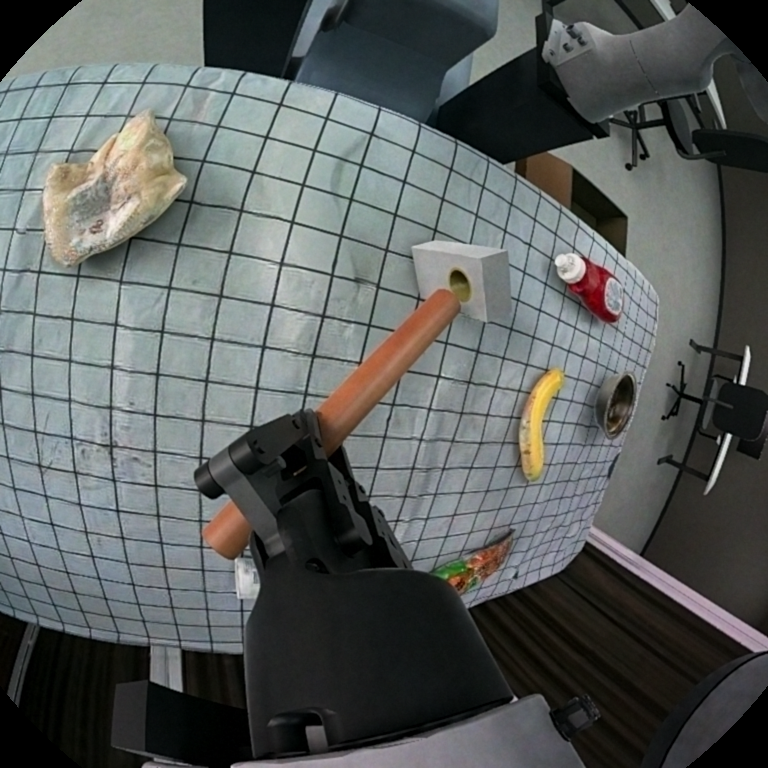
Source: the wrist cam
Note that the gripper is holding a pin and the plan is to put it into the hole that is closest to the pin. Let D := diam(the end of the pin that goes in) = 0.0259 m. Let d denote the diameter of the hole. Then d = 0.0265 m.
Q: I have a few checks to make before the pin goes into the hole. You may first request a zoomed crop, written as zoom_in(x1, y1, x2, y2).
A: zoom_in(310, 220, 500, 410)
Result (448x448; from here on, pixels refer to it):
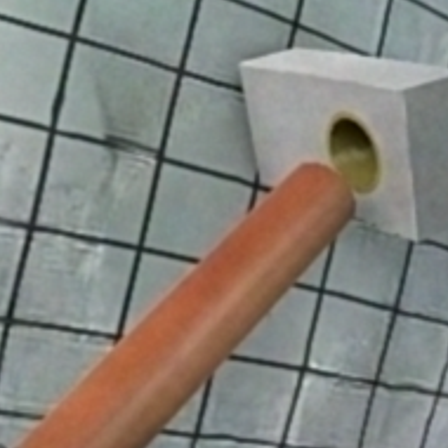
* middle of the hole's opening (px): [352, 153]
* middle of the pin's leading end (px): [324, 192]
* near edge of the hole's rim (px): [373, 145]
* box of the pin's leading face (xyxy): [293, 160, 357, 223]
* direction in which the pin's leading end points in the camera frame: [0.62, -0.68, 0.39]
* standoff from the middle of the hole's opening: 19.8 mm
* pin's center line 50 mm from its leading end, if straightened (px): [198, 240]
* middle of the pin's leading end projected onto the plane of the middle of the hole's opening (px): [369, 175]
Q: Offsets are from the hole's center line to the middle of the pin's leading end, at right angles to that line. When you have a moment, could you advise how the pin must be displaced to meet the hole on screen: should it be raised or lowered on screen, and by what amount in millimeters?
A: Raised, 9.5 mm
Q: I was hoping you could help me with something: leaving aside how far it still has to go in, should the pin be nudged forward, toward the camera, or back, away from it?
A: back
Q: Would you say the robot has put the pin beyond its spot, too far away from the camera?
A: No
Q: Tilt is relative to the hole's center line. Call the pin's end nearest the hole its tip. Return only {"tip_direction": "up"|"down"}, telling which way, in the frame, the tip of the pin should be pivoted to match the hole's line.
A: {"tip_direction": "down"}
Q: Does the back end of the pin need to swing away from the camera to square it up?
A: Yes
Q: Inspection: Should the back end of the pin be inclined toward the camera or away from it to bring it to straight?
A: The back end should be inclined 11.8° away from the camera.
